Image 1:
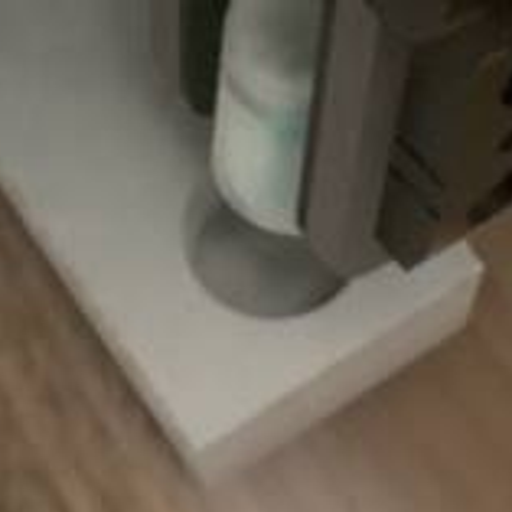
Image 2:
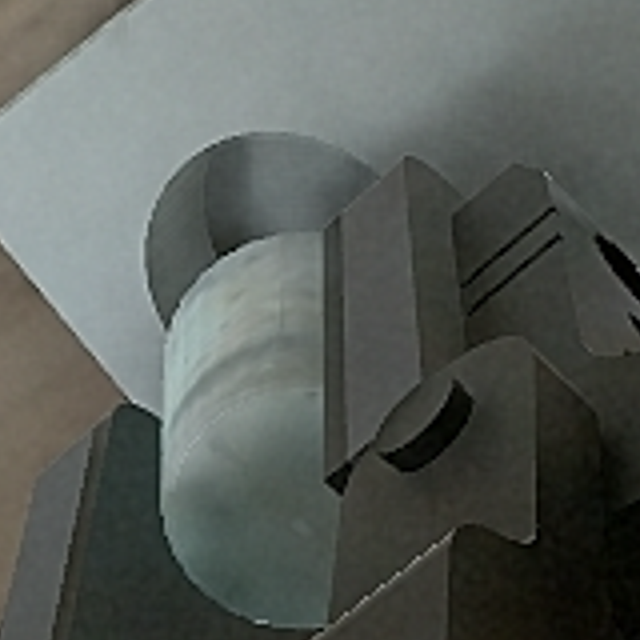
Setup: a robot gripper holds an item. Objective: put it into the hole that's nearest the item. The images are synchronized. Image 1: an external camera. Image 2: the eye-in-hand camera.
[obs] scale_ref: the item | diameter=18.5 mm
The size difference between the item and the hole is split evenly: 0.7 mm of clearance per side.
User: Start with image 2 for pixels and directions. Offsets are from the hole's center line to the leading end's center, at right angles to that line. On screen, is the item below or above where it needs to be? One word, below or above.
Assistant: below

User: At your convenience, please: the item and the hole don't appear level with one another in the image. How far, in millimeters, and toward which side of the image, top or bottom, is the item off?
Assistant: Toward the bottom, 2.7 mm

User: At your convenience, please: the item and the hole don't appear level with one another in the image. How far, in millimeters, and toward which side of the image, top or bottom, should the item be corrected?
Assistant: Toward the top, 2.7 mm

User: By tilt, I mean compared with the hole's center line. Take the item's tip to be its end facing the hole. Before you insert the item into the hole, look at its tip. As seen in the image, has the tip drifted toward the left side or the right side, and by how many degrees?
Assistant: The left side, 16 degrees

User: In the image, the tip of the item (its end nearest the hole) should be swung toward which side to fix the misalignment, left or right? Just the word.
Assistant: right

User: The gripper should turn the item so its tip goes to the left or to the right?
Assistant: So the tip goes to the right.

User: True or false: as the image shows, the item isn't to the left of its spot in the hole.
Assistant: True
